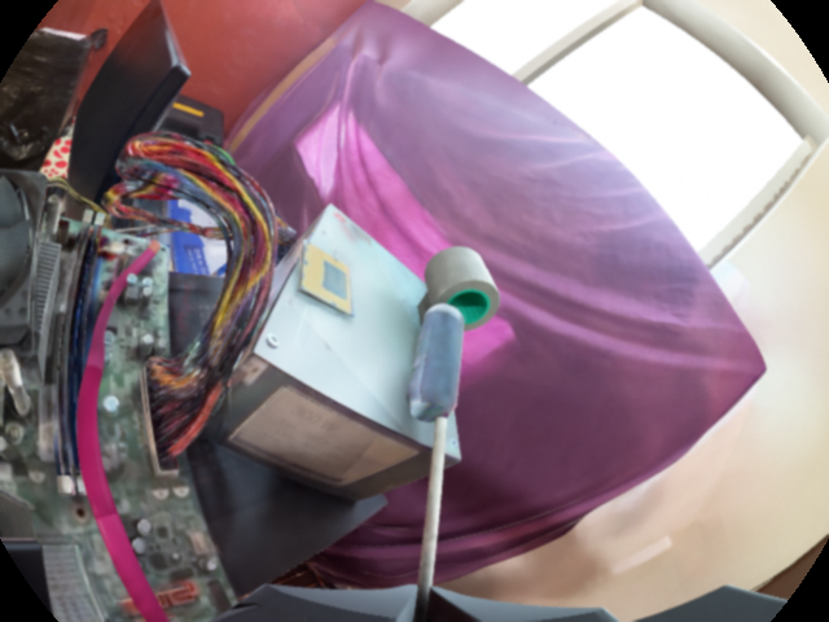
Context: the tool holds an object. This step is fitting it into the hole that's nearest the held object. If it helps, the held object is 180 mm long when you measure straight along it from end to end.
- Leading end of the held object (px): (444, 315)
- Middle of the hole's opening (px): (467, 307)
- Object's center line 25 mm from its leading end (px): (440, 348)
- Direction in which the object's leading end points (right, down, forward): [0.14, -0.64, 0.76]
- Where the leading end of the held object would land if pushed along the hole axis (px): (444, 313)

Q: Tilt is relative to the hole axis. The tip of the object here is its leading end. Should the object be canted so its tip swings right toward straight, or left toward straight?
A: Left

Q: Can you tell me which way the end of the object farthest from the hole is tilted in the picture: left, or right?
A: Left

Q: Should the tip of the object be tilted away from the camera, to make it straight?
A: No

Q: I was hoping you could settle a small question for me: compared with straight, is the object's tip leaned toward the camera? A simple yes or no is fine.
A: No
